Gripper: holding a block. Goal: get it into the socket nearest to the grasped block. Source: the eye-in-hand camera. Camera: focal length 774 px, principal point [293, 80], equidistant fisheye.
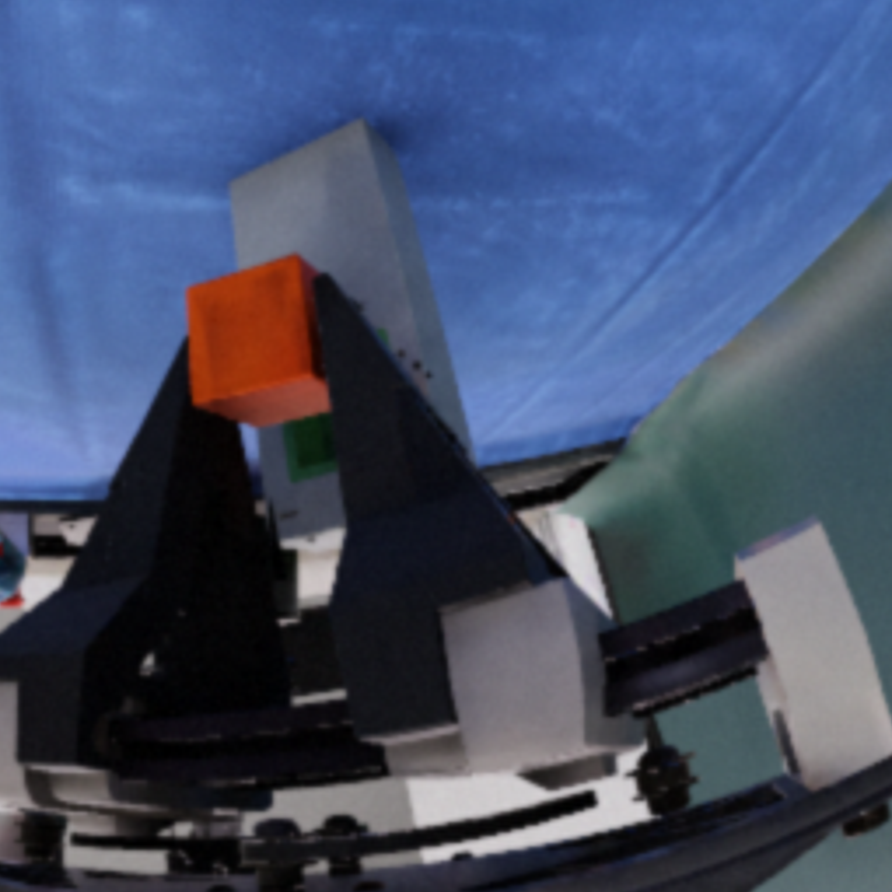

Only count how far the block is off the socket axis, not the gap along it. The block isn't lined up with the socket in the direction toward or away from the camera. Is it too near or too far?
Too near
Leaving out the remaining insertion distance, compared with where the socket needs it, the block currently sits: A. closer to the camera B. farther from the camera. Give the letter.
A
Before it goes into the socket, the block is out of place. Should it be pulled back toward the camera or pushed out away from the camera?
Pushed out
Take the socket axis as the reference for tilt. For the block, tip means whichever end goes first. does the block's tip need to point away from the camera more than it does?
no
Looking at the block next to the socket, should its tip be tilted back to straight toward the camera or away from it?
Its tip should be tilted back toward the camera.
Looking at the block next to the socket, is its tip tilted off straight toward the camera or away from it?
Its tip is tilted off away from the camera.
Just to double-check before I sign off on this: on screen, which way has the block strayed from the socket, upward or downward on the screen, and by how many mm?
Upward, 5.3 mm
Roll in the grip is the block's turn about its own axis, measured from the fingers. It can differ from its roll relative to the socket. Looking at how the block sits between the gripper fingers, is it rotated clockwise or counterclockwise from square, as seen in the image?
Clockwise
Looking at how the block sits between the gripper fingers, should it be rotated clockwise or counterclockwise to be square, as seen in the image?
Counterclockwise
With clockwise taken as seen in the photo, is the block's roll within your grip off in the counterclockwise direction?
No
